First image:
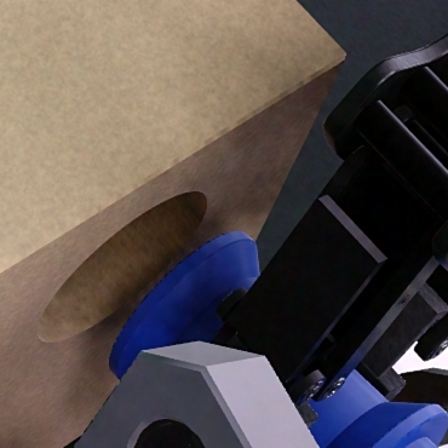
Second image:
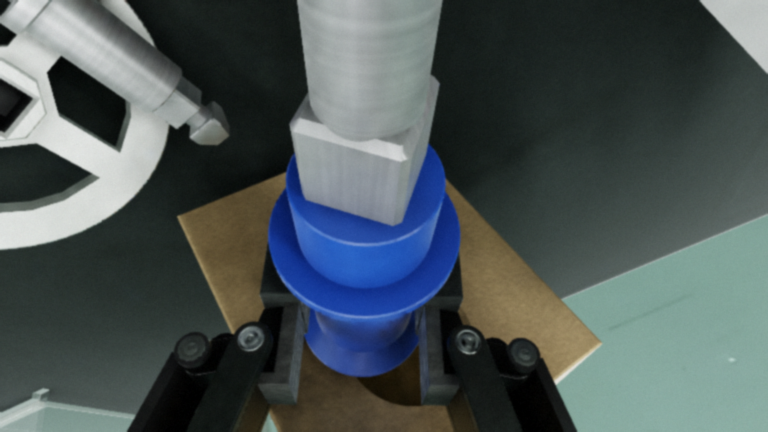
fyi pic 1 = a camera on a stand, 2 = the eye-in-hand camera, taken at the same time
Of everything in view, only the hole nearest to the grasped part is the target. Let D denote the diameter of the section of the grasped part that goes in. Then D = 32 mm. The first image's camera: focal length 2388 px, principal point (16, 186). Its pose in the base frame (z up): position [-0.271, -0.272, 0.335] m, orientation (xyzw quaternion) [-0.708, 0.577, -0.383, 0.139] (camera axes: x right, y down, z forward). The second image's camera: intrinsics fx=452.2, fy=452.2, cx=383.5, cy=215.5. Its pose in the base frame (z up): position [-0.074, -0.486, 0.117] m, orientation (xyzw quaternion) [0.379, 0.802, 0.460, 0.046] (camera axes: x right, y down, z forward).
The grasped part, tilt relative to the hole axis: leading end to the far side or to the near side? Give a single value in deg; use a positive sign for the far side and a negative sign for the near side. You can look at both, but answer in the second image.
5
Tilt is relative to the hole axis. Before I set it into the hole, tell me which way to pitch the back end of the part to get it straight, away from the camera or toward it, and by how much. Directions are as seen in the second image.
Away from the camera by 5°
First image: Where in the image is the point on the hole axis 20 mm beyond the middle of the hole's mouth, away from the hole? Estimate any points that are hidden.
(202, 359)
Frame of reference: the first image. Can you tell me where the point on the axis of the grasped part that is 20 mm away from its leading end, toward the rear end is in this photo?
(263, 384)
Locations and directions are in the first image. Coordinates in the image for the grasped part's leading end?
(178, 302)
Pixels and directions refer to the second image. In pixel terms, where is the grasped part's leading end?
(363, 314)
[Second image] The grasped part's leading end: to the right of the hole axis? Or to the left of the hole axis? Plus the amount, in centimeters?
1.3 cm left
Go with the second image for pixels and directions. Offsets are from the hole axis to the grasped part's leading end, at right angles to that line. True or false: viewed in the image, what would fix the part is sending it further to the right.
True
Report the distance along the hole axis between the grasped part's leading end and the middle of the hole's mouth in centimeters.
0.7 cm
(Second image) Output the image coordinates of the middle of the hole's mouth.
(409, 337)
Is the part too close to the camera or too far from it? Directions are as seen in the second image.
Too far
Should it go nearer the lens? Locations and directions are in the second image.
Yes
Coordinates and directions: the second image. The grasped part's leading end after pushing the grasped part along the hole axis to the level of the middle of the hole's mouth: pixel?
(363, 325)
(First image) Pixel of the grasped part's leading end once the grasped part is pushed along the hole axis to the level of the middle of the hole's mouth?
(151, 271)
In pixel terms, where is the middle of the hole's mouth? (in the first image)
(123, 267)
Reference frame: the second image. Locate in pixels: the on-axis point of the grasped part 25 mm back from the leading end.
(364, 273)
